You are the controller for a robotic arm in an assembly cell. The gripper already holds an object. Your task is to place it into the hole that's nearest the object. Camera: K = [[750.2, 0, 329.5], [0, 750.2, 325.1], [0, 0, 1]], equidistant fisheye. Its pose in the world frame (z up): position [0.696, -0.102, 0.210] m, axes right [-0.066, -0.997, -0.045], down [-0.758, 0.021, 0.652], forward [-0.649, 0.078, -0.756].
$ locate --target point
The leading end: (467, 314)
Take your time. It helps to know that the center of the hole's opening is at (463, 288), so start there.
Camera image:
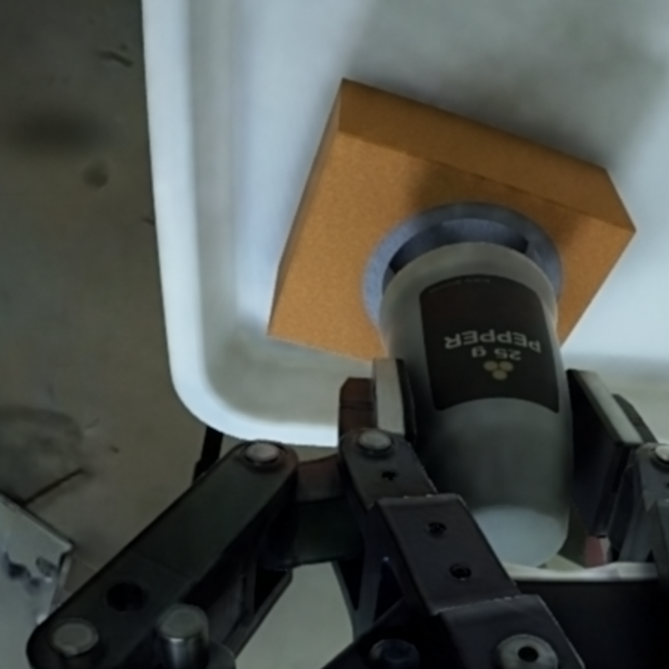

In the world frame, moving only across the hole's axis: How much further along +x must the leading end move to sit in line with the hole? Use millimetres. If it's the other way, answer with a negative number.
-6.9

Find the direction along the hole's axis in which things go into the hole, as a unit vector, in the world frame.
[0.00, 0.00, -1.00]

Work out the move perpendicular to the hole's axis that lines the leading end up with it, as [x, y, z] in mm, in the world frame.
[-6.9, -1.3, 0.0]

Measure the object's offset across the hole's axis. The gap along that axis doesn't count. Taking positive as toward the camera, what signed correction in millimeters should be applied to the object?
-7.1 mm

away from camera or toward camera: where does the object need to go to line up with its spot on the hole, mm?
away from camera, 7.1 mm

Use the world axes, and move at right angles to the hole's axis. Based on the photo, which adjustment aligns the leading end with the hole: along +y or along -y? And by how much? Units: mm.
1.3 mm -y

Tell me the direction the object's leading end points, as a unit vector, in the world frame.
[0.00, 0.00, -1.00]

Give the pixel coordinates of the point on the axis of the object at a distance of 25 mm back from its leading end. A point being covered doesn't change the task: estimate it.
(476, 383)

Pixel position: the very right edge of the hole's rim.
(545, 276)

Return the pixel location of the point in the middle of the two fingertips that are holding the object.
(479, 399)

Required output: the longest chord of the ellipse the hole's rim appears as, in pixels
163

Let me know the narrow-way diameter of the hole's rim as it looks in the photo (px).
129

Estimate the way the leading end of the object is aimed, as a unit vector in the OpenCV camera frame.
[0.05, -0.65, 0.76]

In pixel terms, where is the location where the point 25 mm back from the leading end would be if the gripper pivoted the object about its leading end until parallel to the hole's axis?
(476, 383)

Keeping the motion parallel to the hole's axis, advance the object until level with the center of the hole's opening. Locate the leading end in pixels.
(460, 269)
